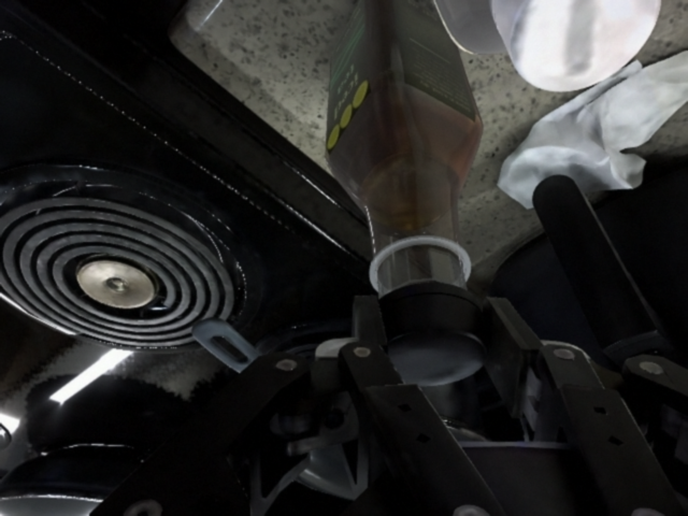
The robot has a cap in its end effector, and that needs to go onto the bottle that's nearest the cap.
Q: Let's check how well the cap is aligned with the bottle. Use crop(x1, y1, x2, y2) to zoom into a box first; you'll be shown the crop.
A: crop(370, 220, 550, 400)
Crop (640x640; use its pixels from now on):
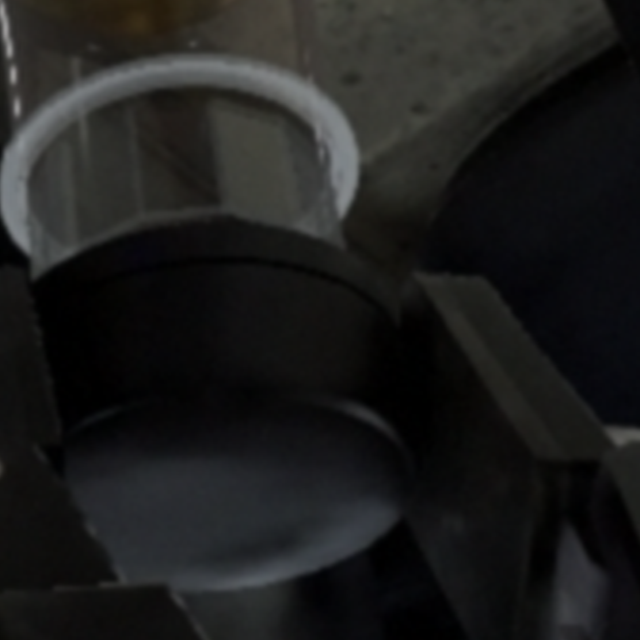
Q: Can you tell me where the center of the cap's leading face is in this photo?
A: [192, 337]
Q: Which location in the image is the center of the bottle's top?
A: [191, 307]
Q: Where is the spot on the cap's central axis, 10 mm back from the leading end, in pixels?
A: [204, 426]
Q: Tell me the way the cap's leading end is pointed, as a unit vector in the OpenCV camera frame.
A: [-0.01, -0.75, 0.66]
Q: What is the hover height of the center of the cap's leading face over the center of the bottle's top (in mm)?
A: 8.5
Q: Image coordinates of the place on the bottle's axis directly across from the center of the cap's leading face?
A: [200, 375]
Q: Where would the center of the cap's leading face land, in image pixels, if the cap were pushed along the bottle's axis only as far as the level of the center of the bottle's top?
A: [183, 268]
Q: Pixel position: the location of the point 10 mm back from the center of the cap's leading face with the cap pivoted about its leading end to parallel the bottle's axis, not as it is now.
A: [203, 425]
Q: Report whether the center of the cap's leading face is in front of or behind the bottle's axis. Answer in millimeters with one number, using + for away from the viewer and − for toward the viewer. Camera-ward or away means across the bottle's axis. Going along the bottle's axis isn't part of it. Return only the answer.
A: -6.6
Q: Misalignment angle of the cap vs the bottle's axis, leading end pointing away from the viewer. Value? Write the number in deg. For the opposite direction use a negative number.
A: -1
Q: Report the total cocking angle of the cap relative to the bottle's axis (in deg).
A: 2
